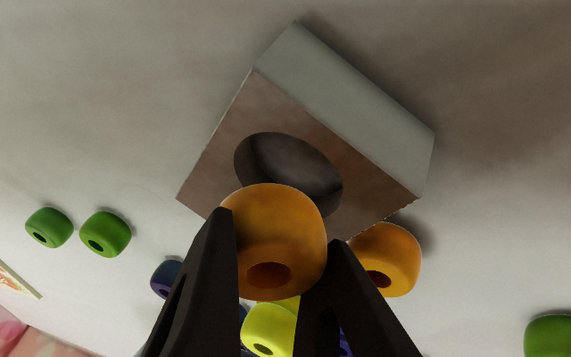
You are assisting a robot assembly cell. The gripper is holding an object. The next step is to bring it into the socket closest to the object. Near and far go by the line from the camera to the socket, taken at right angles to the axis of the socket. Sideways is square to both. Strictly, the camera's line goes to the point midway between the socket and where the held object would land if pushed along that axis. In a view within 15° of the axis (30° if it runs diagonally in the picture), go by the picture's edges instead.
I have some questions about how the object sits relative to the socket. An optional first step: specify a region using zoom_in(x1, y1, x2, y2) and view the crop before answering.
zoom_in(190, 100, 420, 330)
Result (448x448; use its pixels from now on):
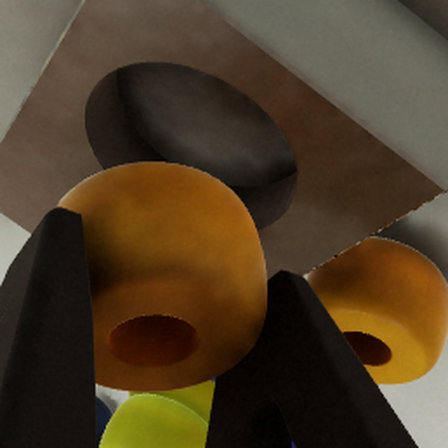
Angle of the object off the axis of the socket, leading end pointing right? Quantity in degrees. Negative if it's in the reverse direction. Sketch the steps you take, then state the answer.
Leading end at [149, 223]
10 mm back along its center line: [151, 283]
If it were straight, that would be at [117, 281]
The difference has a component of 30.9 px right
At about 7.96 px/mm, that's 30.9 / 7.96 = 3.9 mm
Its tail end leans asin(3.9 / 10) = 23° that way, so its leading end points left
Answer: -23
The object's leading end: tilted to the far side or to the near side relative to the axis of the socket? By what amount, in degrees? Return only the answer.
far side, 12°
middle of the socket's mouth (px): [186, 155]
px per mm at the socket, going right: 6.8
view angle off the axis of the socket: 50°
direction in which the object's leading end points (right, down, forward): [-0.06, -0.68, 0.73]
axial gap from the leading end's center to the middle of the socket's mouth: 14.0 mm
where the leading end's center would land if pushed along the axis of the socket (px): [188, 154]
